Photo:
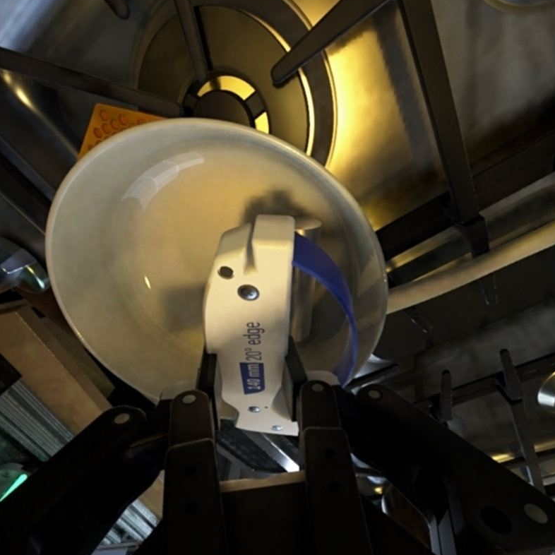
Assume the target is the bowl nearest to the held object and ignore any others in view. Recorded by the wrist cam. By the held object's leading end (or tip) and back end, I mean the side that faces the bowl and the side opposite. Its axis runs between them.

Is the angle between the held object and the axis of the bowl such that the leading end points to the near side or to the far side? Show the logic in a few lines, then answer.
If it were straight, the held object would be seen about 39° from end-on
It's seen about 53° from end-on
Its back end leans 53 - 39 = 14° to the far side, so its leading end points to the near side
Final answer: near side
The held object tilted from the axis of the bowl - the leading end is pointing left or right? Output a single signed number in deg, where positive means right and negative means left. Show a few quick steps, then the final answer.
Leading end at [282, 349]
10 mm back along its center line: [281, 365]
If it were straight, that would be at [281, 362]
The difference has a component of 1.0 px right
At about 2.06 px/mm, that's 1.0 / 2.06 = 0.5 mm
Its back end leans asin(0.5 / 10) = 3° that way, so its leading end points left
Final answer: -3
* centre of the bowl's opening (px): [223, 318]
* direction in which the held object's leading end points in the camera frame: [0.03, -0.78, 0.63]
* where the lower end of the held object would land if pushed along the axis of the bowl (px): [284, 326]
